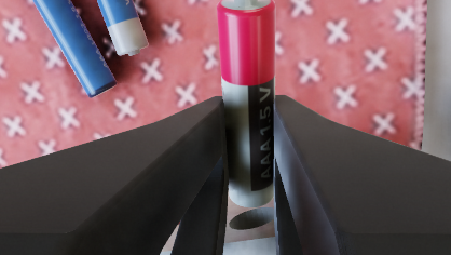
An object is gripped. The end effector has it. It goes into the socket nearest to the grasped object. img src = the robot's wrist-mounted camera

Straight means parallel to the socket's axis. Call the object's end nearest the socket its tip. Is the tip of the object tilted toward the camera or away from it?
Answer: away
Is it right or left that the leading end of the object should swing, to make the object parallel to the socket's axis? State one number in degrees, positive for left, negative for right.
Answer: -10.3
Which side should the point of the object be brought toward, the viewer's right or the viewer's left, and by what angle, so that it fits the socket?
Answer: The viewer's right, 10.3°
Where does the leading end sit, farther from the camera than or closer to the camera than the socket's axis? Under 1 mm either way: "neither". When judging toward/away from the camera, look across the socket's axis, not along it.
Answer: farther
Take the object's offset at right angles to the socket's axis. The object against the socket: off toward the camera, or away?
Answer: away
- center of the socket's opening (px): [253, 218]
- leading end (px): [251, 194]
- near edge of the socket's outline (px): [255, 227]
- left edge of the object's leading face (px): [229, 197]
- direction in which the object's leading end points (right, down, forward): [0.04, 0.82, 0.58]
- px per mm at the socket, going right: 4.5
